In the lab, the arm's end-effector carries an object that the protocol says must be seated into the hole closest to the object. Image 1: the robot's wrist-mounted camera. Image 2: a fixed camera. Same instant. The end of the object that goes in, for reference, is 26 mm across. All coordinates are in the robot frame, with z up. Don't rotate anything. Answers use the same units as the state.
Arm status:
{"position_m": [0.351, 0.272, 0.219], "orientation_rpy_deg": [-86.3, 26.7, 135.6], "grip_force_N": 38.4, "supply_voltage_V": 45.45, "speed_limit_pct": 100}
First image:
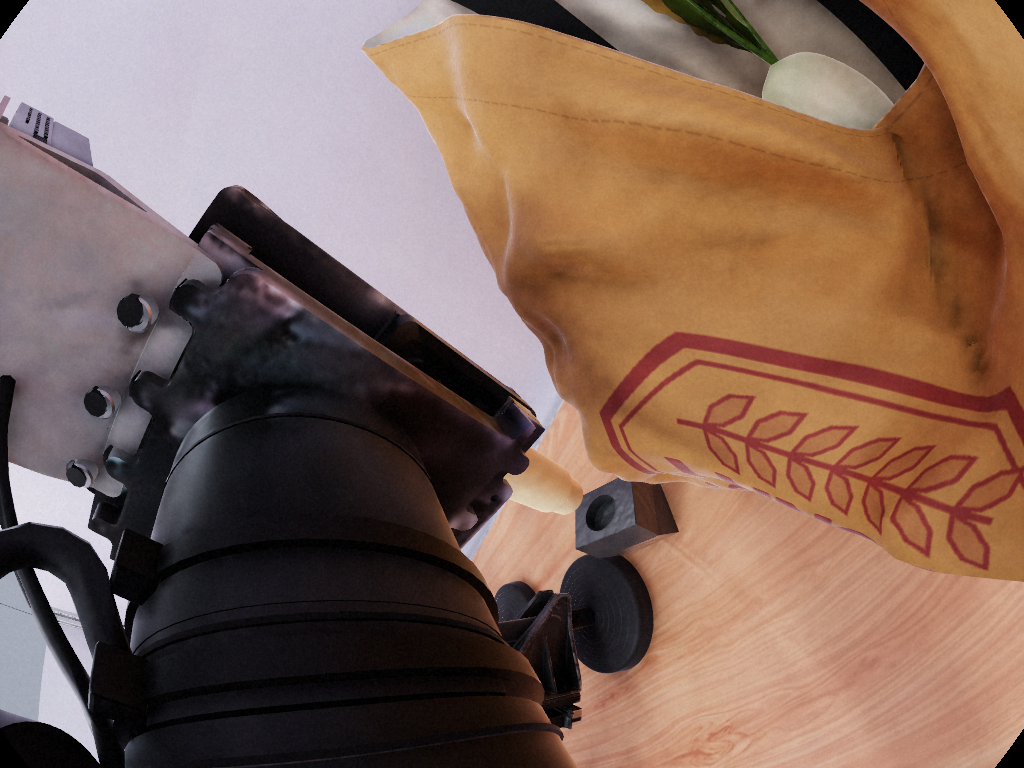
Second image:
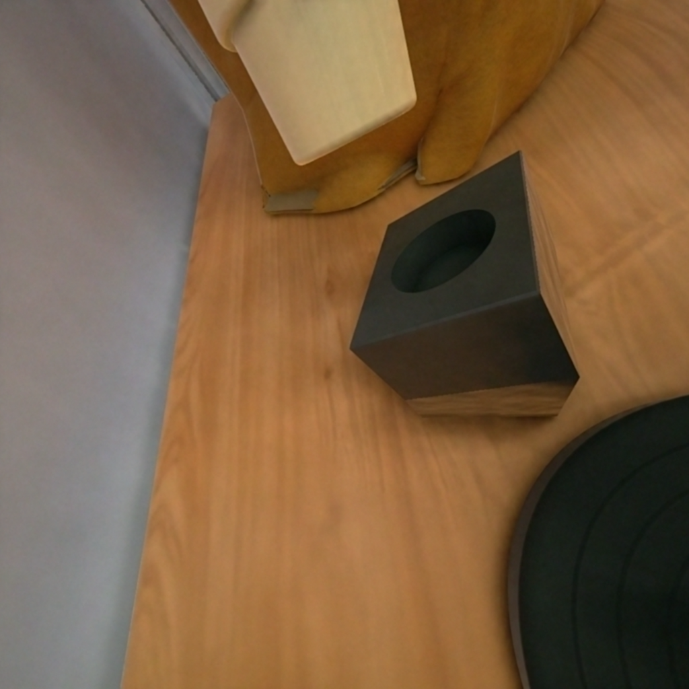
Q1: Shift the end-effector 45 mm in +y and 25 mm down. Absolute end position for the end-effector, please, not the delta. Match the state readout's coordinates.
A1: [0.351, 0.317, 0.194]

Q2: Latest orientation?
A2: [-86.3, 26.7, 135.6]
